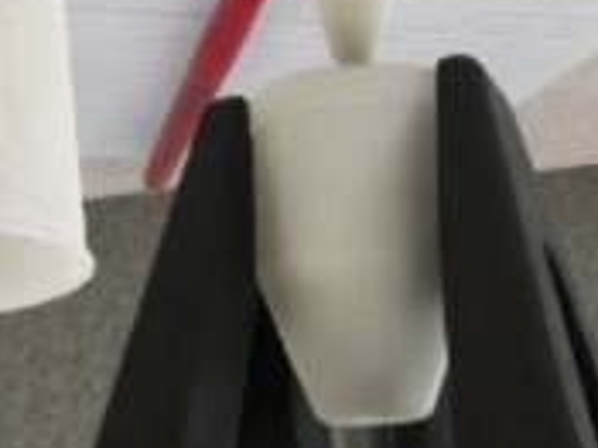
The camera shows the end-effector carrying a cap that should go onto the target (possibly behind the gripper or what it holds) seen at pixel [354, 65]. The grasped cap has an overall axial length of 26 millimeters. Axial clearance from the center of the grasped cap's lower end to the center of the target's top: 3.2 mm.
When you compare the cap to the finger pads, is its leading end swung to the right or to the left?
Right

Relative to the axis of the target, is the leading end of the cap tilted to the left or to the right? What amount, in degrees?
0 degrees

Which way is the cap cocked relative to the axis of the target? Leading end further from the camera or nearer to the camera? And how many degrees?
Nearer, 1 degree

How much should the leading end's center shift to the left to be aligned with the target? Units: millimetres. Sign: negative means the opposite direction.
0.1

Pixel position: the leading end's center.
[358, 95]

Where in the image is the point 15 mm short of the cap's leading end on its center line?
[367, 276]

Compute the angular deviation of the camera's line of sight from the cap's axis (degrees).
75 degrees

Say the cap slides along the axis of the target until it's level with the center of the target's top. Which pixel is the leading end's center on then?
[355, 59]

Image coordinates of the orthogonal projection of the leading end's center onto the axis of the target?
[357, 101]

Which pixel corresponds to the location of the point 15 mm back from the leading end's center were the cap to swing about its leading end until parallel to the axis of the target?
[369, 276]
